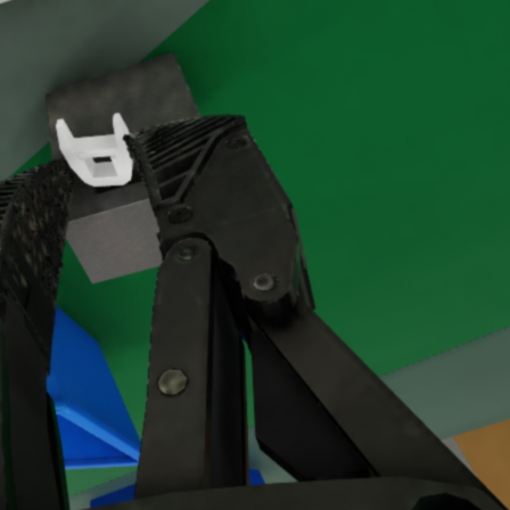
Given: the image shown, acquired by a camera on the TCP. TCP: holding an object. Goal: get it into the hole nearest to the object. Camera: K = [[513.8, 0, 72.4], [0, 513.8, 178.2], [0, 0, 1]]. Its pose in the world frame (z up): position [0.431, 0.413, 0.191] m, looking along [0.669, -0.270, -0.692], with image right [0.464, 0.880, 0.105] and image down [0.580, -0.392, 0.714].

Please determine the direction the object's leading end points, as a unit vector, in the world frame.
[0.98, -0.17, -0.06]
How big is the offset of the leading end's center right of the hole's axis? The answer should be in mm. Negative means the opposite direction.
-5.1
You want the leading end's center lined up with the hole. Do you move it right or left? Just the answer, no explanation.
right
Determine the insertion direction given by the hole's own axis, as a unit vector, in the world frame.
[0.99, -0.17, 0.00]
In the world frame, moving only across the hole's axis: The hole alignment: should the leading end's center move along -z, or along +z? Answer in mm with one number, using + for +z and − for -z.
-0.7
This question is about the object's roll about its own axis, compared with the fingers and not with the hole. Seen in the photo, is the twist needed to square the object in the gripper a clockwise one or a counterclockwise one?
It's a counterclockwise twist.
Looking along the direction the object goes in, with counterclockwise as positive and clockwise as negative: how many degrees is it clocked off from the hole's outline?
-17°
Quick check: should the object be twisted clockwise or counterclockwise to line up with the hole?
counterclockwise
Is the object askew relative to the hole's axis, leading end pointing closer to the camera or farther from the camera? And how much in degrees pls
farther, 4 deg
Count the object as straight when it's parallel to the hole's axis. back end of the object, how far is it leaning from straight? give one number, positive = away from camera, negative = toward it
-4°
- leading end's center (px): [110, 178]
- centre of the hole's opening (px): [124, 176]
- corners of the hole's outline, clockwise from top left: [89, 176], [155, 156], [161, 175], [92, 195]
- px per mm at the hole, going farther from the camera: 2.0
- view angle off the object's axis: 40 deg
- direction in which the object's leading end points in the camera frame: [0.30, 0.59, 0.75]
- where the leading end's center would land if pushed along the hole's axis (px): [111, 181]
